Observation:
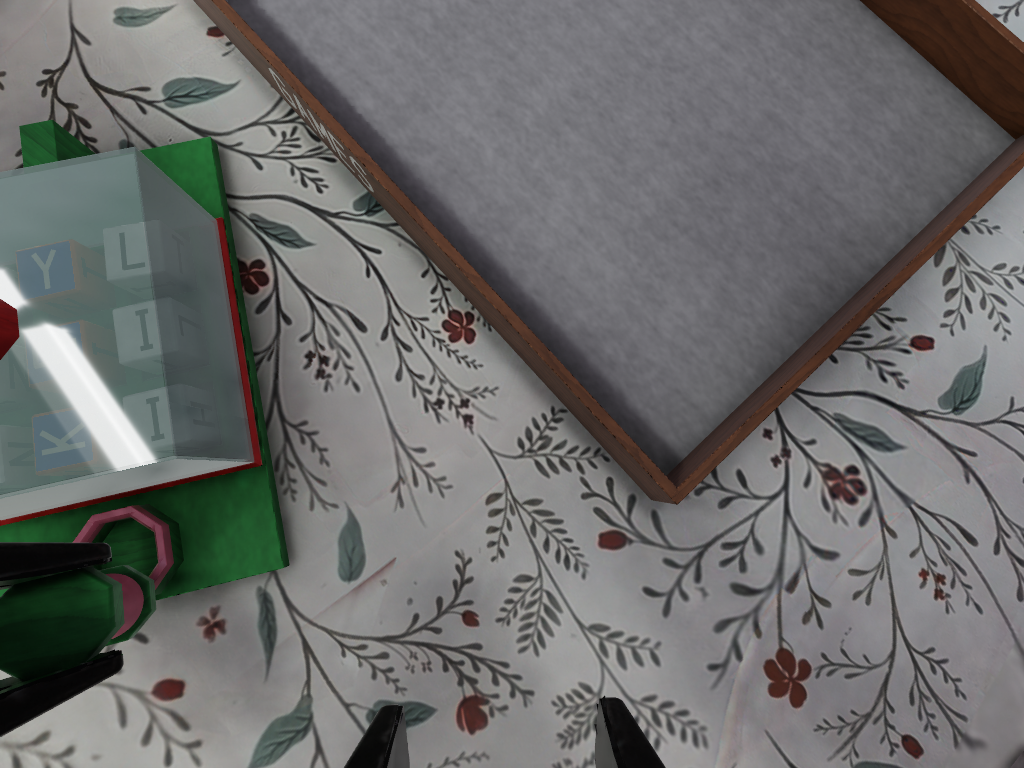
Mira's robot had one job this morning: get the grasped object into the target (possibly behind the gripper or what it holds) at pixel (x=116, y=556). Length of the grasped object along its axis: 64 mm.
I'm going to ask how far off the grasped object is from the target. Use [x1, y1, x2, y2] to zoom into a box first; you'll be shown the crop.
[0, 428, 340, 768]
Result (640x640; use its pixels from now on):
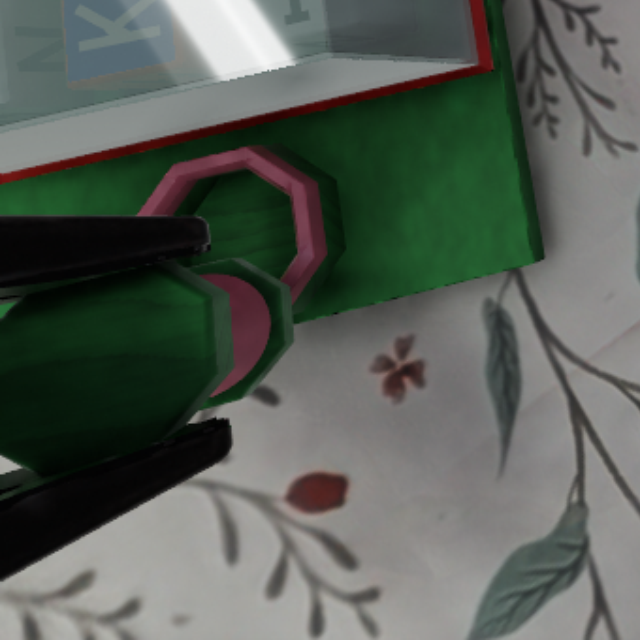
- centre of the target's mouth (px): (220, 242)
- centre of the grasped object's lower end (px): (215, 332)
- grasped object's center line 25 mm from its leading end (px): (178, 342)
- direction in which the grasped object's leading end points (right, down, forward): [-0.42, 0.30, 0.85]
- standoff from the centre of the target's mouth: 11.4 mm
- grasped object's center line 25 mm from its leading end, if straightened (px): (91, 375)
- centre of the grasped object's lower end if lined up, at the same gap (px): (172, 253)
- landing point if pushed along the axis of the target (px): (260, 317)
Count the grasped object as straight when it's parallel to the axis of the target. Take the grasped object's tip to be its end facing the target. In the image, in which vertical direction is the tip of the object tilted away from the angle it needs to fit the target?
Down
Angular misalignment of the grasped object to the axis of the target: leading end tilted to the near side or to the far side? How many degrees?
25.3° to the far side
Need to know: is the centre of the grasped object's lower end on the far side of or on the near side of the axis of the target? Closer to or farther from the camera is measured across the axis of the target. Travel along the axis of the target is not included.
near side
